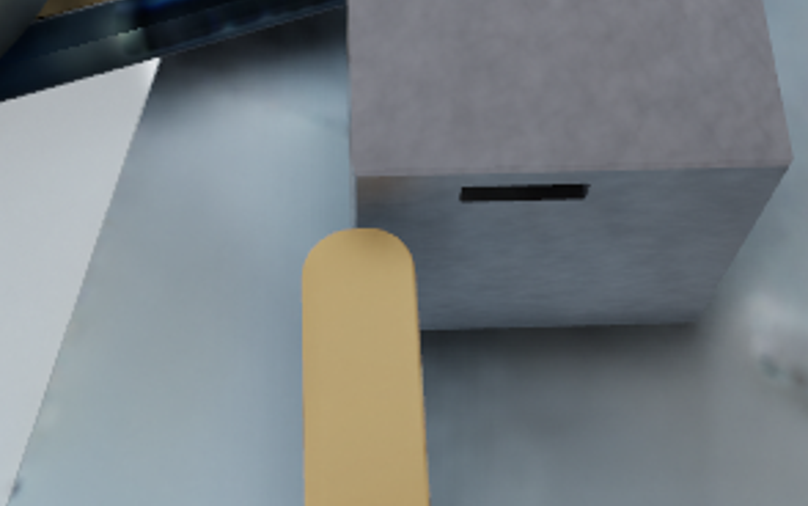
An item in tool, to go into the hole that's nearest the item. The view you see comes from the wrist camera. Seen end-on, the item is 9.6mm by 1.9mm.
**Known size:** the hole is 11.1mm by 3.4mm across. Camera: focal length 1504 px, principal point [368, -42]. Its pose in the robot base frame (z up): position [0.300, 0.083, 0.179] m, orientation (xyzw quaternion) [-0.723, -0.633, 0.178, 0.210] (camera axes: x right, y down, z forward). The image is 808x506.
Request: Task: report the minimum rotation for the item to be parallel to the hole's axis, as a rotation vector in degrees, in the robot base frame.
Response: [1, 6, 0]
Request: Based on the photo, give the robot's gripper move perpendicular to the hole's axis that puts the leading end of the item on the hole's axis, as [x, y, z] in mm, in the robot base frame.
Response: [1.5, 14.4, 2.7]
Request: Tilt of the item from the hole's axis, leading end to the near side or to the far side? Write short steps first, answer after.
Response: Leading end at [357, 232]
10 mm back along its center line: [361, 341]
If it were straight, that would be at [360, 346]
The difference has a component of 4.1 px to the near side
At about 3.84 px/mm, that's 4.1 / 3.84 = 1.1 mm
Its rear end leans asin(1.1 / 10) = 6° that way, so its leading end points to the far side
Final answer: Far side
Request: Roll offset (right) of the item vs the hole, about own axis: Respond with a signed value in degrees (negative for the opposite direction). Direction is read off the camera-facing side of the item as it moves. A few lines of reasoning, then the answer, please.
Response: Across its leading end, its midline runs from [313, 236] to [400, 228]
Matched to the hole, that would run from [313, 234] to [401, 231]
So it's rolled about 7° left
Final answer: -7
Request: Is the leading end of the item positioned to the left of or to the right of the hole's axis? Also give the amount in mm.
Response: Left, 14.6 mm
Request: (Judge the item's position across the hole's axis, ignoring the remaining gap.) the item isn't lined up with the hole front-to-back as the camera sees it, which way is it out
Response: back, away from the camera
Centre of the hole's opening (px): [524, 193]
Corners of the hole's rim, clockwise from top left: [461, 186], [591, 183], [585, 199], [458, 202]
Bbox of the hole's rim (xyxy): [458, 183, 591, 202]
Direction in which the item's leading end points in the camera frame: [-0.04, -0.79, 0.62]
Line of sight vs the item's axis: 62°
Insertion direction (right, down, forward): [-0.03, -0.85, 0.53]
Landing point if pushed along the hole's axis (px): [356, 209]
